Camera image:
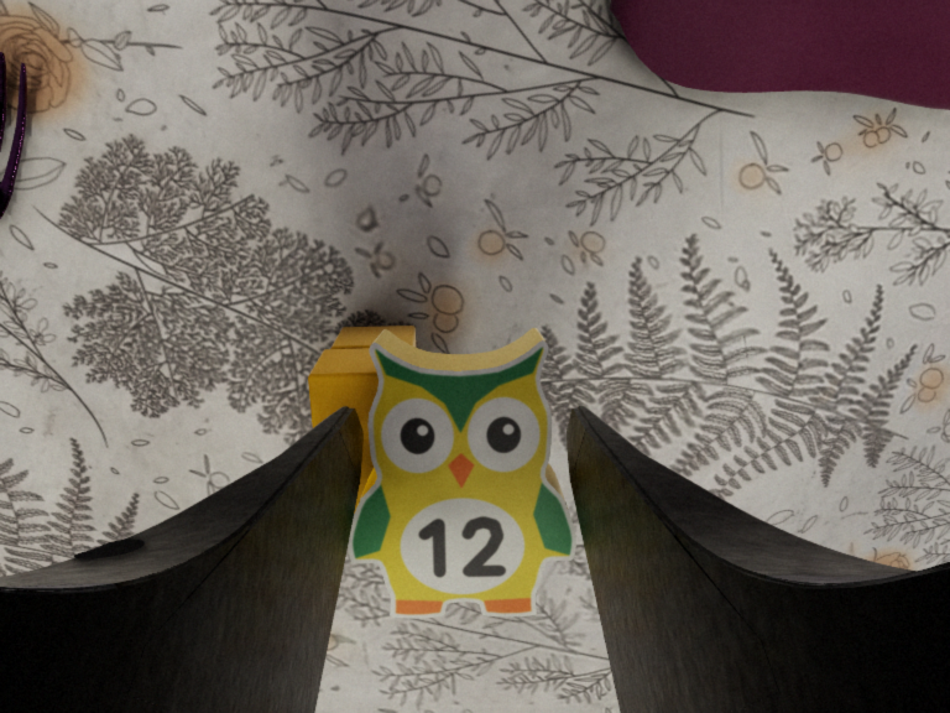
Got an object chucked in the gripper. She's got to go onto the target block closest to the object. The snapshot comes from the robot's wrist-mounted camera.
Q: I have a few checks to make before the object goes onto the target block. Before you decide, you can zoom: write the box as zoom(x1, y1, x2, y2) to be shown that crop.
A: zoom(110, 170, 610, 670)
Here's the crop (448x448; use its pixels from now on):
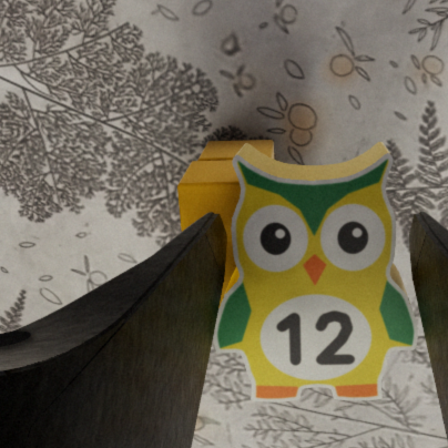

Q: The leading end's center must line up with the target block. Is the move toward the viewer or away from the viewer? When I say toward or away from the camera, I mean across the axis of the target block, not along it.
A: Away

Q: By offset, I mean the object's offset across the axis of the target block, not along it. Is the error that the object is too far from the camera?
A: No

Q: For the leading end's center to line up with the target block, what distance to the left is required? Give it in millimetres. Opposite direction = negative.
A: 26

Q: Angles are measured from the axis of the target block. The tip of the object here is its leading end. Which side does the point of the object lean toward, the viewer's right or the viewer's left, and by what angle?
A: The viewer's right, 3.7°

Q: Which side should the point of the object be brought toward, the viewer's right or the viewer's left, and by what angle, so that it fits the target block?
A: The viewer's left, 3.7°

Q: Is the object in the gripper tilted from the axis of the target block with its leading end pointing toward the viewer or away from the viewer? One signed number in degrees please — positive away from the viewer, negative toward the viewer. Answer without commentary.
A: 4.8
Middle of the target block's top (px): (227, 259)
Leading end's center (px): (315, 258)
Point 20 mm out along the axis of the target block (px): (219, 292)
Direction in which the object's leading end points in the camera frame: [-0.01, -0.21, 0.98]
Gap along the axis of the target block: 7 mm
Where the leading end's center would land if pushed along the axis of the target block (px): (314, 247)
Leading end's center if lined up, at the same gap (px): (224, 270)
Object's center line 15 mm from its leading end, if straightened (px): (318, 282)
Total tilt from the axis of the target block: 6.0 degrees
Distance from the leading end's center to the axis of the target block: 27 mm
